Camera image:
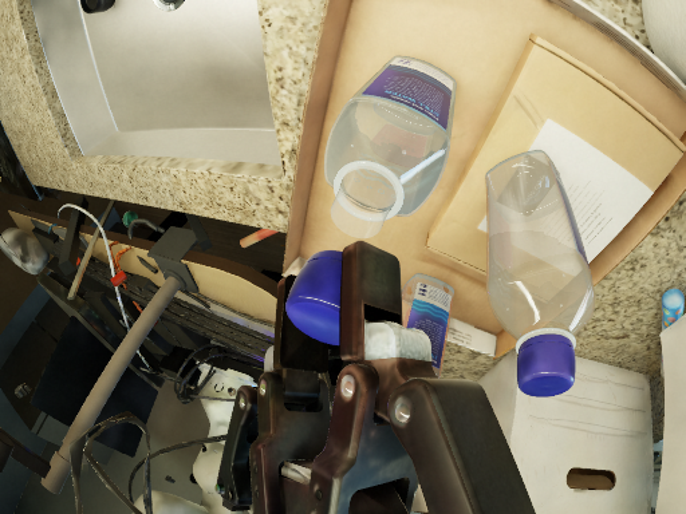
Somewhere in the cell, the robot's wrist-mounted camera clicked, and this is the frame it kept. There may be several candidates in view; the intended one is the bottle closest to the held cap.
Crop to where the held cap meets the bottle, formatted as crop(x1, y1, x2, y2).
crop(260, 160, 450, 350)
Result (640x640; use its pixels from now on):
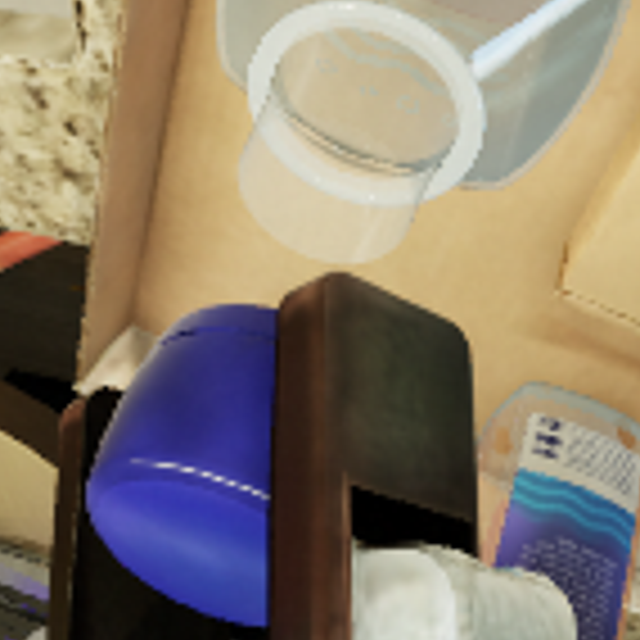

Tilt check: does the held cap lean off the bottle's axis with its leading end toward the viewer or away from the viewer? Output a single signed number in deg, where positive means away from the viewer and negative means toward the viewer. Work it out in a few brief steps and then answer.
Leading end at (281, 397)
20 mm back along its center line: (217, 542)
If it were straight, that would be at (219, 541)
The difference has a component of 0.9 px away from the viewer
At about 4.74 px/mm, that's 0.9 / 4.74 = 0.2 mm
Its back end leans asin(0.2 / 20) = 1° that way, so its leading end points toward the viewer
Final answer: -1

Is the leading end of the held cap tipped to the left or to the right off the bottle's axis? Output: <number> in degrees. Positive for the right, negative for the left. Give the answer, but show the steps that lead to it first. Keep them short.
Leading end at (281, 397)
20 mm back along its center line: (217, 542)
If it were straight, that would be at (219, 541)
The difference has a component of 1.4 px to the left
At about 9.83 px/mm, that's 1.4 / 9.83 = 0.1 mm
Its back end leans asin(0.1 / 20) = 0° that way
Final answer: 0

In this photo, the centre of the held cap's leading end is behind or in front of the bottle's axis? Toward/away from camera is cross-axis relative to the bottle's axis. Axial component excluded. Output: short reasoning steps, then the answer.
Leading end at (281, 397), bottle at (324, 193)
Gap along the axis ≈ 26.0 mm
Pushed straight on, it lands at (345, 246)
Its miss has a component of 40.1 px away from the viewer
Scale that way ≈ 5.8 px/mm
Offset = 40.1 / 5.8 = 6.9 mm
Final answer: Behind

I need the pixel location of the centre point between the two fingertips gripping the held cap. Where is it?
(253, 357)

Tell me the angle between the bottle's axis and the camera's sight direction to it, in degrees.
43°

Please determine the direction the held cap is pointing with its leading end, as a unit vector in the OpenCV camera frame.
[0.32, -0.70, 0.64]

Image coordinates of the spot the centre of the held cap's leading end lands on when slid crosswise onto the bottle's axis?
(255, 342)
